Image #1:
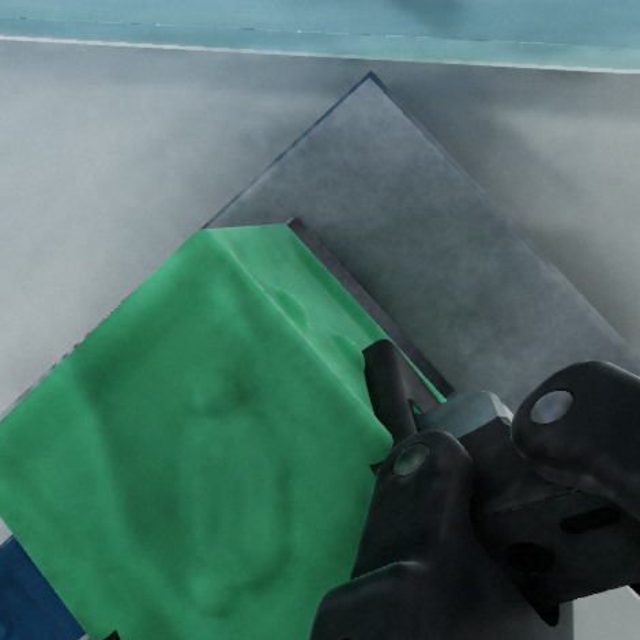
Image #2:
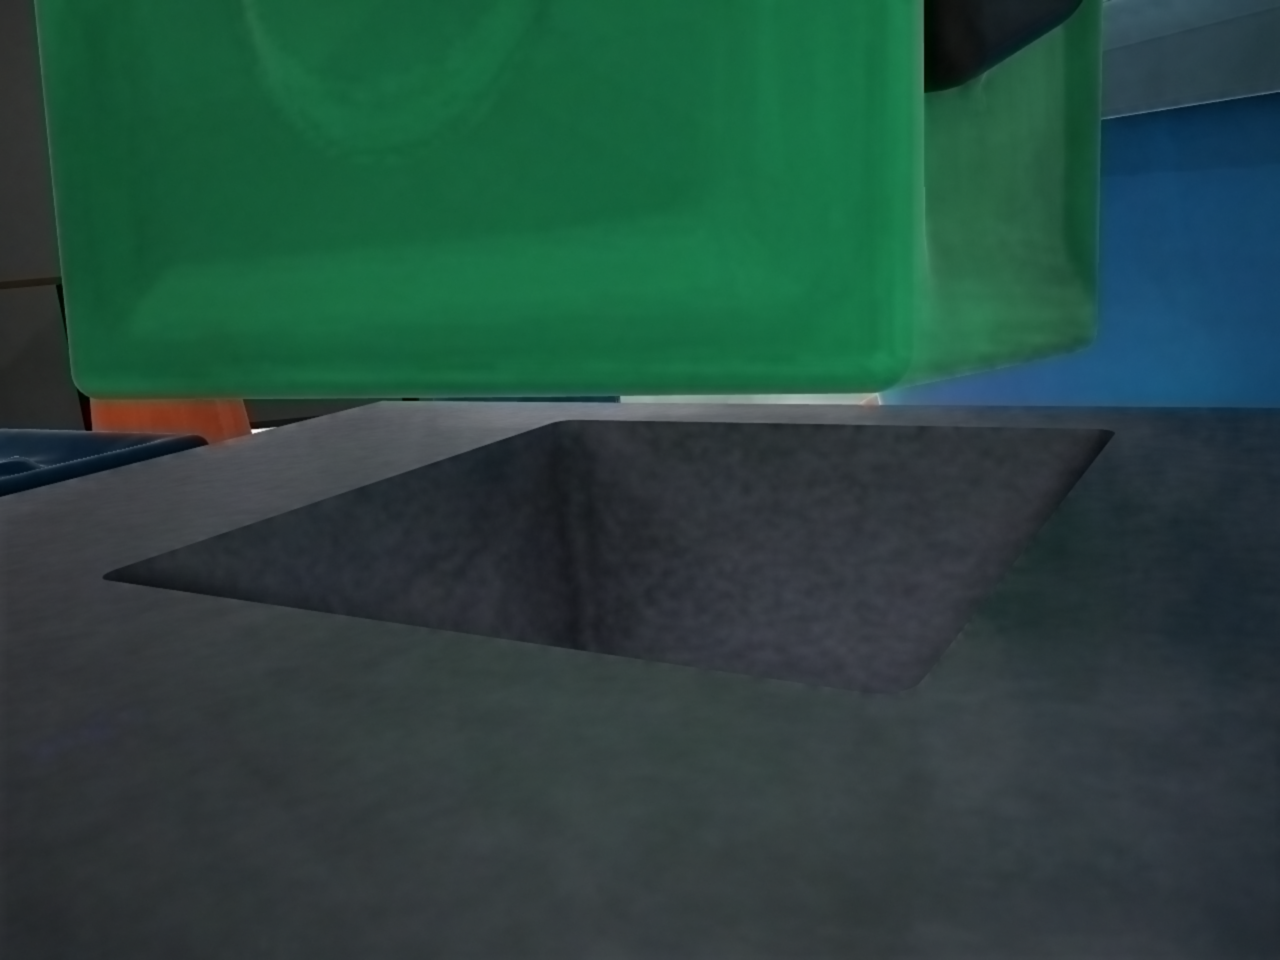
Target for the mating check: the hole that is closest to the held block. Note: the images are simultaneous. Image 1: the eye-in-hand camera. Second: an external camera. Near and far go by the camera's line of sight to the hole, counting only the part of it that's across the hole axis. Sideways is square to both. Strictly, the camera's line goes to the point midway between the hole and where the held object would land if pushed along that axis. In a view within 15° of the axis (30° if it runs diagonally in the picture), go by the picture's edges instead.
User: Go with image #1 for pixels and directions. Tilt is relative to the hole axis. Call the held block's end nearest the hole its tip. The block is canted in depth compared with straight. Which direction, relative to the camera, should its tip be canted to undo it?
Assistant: Toward the camera
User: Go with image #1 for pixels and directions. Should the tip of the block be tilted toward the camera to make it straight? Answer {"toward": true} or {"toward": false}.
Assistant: {"toward": true}
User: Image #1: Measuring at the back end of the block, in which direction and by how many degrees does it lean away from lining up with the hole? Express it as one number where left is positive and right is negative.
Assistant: +6°
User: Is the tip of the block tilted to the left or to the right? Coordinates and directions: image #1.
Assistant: The tip is tilted to the right.
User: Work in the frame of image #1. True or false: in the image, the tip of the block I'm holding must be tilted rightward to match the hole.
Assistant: False
